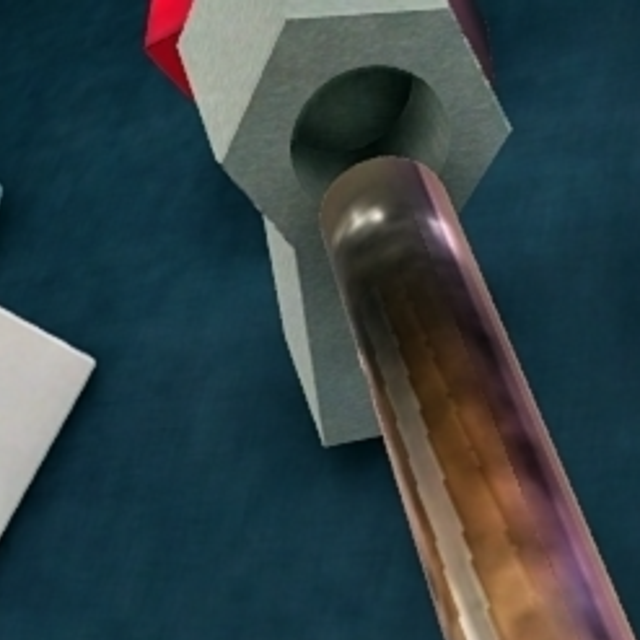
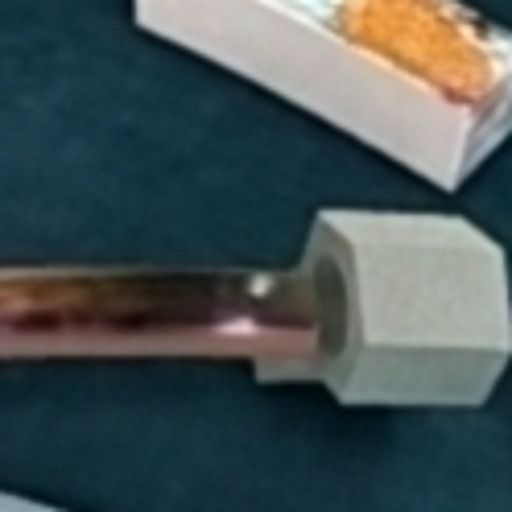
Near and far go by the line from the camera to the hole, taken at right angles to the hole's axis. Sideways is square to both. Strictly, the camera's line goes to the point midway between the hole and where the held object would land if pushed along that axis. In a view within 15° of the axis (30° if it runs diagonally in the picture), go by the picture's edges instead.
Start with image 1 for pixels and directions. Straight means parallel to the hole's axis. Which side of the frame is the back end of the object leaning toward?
Left
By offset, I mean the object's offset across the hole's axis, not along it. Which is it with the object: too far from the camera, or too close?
Too far from the camera, 11.0 mm.
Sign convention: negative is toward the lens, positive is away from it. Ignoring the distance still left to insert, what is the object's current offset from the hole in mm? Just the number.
11.0
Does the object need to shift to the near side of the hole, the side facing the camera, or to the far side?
near
